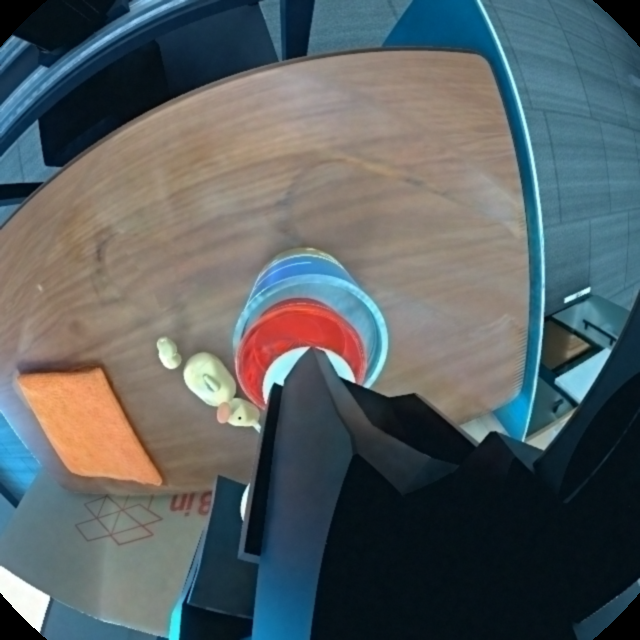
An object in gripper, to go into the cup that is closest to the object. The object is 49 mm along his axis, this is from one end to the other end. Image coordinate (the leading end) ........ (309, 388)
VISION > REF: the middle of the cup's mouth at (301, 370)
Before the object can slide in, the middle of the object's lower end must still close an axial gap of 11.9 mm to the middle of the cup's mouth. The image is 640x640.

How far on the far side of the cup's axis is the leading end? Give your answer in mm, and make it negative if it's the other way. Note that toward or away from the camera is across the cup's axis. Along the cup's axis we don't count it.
-1
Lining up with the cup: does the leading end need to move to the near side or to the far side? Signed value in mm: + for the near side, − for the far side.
-1
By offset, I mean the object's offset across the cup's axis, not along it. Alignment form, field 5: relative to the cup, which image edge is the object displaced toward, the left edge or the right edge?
Right edge
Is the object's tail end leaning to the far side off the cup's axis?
no
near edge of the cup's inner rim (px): (296, 314)
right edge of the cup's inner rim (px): (361, 364)
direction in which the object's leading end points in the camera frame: [-0.08, -0.27, 0.96]
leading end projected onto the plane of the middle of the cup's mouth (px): (307, 368)
